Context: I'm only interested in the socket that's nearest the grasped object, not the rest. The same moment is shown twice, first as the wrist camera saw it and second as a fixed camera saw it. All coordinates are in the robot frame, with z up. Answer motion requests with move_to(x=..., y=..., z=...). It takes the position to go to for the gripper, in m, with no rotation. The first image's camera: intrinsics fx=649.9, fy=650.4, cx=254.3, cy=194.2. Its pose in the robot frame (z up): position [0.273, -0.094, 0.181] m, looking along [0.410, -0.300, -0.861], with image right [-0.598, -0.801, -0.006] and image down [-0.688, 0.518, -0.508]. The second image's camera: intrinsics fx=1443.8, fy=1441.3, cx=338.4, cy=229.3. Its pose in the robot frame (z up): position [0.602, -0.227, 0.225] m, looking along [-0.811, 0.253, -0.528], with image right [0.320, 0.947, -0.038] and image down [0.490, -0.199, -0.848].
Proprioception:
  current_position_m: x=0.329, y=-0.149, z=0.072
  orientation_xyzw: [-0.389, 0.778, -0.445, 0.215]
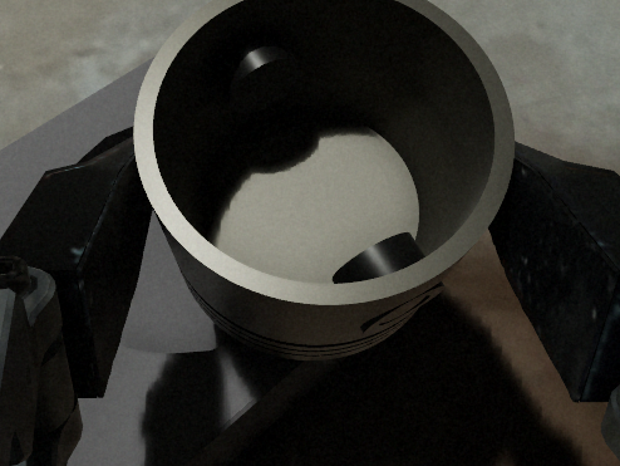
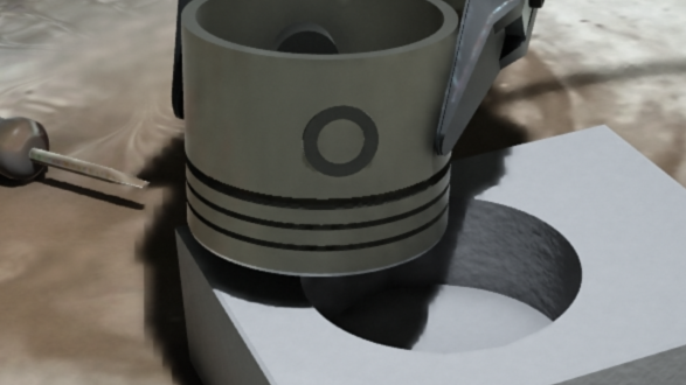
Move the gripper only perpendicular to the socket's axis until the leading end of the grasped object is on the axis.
move_to(x=0.351, y=-0.127, z=0.072)
